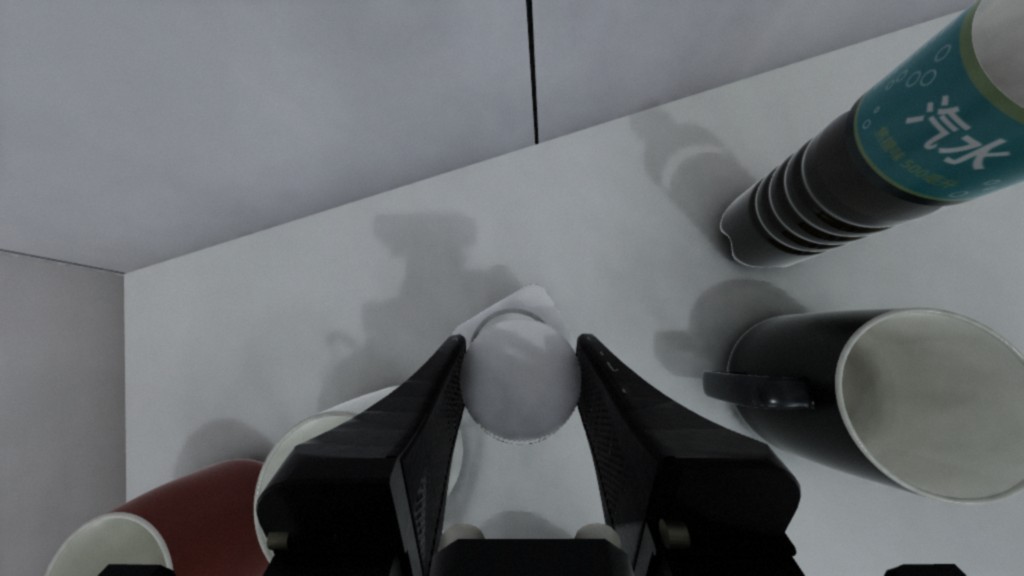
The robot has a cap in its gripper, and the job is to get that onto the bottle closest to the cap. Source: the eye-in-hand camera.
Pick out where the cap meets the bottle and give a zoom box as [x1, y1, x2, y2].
[400, 290, 640, 530]
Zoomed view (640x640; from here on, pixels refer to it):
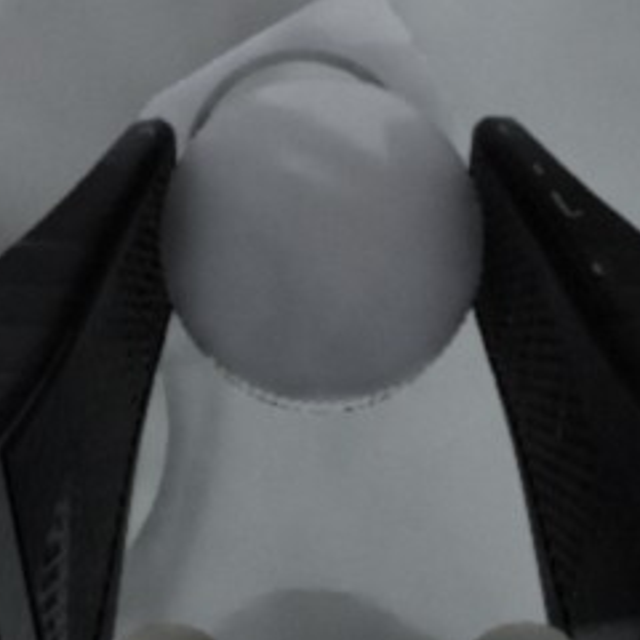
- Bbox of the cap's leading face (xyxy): [173, 111, 467, 413]
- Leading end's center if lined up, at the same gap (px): (293, 165)
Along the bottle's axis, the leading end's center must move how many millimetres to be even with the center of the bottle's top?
Can't tell exactly when looking along the axis: probably 1 to 16 mm. A look from the side would help.
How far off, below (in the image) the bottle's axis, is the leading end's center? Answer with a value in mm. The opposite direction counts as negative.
12
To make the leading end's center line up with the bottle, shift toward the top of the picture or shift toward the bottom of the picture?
Up
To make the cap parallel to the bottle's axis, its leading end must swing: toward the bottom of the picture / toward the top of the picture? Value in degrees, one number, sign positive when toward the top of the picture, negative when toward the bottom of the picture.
17
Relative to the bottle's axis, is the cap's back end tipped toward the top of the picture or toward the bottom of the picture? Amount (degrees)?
Up, 17 degrees
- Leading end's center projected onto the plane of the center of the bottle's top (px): (324, 245)
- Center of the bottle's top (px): (299, 165)
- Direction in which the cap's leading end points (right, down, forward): [0.01, 0.47, 0.88]
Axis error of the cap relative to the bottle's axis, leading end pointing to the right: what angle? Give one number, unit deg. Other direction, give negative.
-5
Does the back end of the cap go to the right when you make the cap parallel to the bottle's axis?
No
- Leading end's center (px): (319, 250)
